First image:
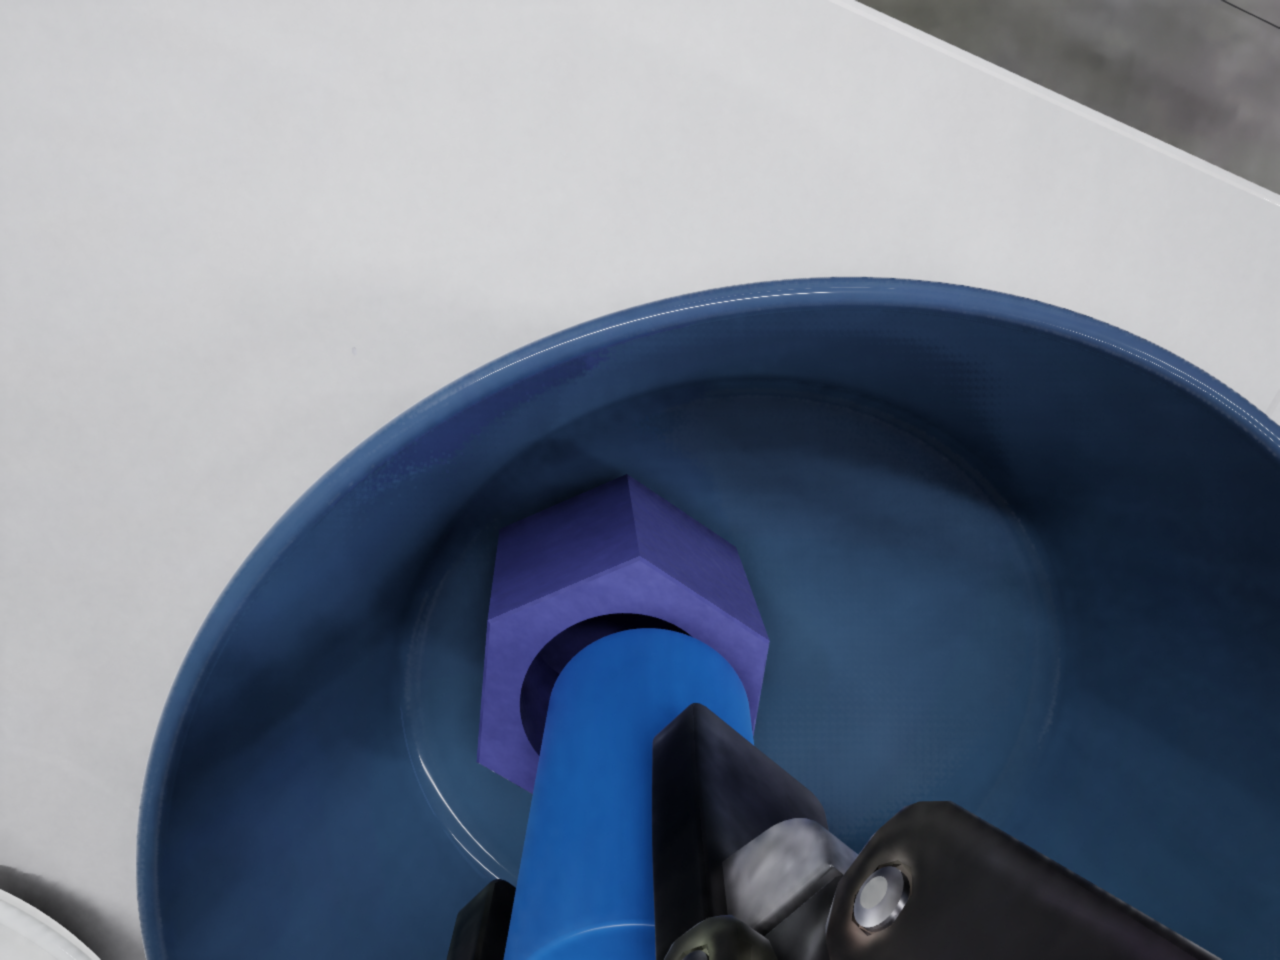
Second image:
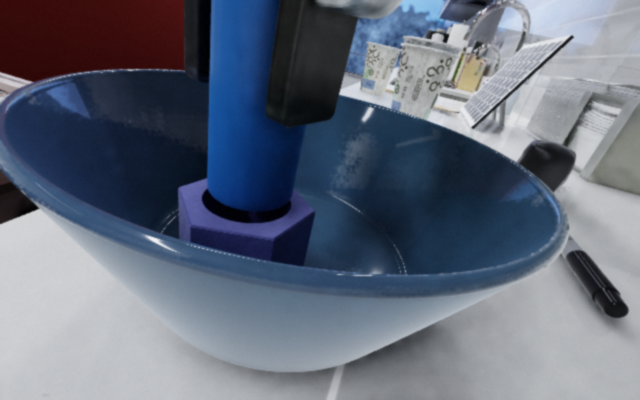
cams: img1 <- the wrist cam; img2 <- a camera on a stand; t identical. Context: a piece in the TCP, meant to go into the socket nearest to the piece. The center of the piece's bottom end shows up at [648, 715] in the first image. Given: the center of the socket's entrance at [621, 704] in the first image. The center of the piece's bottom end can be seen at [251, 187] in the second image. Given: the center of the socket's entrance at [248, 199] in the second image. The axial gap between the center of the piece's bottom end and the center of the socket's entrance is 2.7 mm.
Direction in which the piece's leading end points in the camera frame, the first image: [0.02, -0.35, 0.94]
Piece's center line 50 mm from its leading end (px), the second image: [268, 32]
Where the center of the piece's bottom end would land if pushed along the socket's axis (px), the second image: [250, 194]
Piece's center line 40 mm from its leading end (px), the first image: [644, 905]

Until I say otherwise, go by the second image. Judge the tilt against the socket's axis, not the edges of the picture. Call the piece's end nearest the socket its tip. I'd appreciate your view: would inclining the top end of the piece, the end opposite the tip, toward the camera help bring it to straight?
No

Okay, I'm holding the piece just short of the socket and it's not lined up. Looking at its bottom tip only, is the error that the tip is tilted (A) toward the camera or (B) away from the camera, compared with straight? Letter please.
B
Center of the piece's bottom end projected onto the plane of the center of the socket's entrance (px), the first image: [647, 706]
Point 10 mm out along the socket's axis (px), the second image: [250, 173]
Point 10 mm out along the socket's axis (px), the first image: [625, 741]

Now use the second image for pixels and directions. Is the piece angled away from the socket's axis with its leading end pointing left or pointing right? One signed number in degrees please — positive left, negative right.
0

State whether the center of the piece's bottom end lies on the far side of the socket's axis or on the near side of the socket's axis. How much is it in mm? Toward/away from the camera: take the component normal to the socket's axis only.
Far side, 4 mm

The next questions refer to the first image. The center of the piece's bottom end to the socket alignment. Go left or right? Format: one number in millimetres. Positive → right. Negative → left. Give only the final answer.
-4
